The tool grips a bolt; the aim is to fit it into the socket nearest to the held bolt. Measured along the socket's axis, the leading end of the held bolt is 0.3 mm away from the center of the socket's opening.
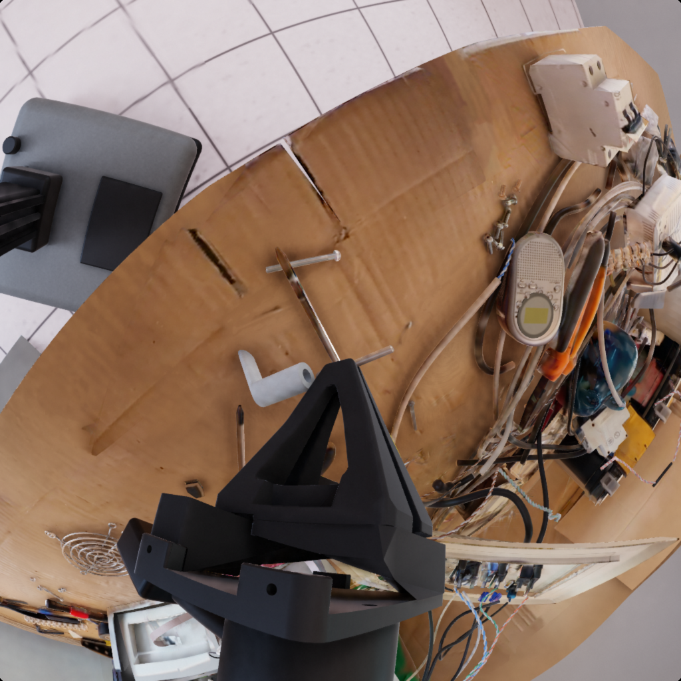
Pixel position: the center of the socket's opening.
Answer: x=307, y=375
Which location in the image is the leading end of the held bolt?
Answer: x=317, y=378
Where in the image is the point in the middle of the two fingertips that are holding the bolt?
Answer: x=342, y=364
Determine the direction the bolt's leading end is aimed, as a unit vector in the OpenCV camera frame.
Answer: [-0.87, 0.39, 0.30]
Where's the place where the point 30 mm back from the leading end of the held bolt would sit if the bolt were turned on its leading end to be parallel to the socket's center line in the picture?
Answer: x=375, y=355
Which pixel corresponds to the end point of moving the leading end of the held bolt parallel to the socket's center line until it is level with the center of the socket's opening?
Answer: x=316, y=379
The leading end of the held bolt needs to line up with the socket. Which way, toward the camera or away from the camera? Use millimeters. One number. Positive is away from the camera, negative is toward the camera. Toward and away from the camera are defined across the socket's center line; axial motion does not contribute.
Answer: -7.7
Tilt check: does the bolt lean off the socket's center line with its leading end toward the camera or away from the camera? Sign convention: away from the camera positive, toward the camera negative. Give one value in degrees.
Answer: -4
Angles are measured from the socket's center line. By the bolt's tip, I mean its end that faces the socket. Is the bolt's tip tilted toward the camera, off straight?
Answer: Yes.
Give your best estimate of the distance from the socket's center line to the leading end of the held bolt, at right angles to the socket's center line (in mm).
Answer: 8.3 mm
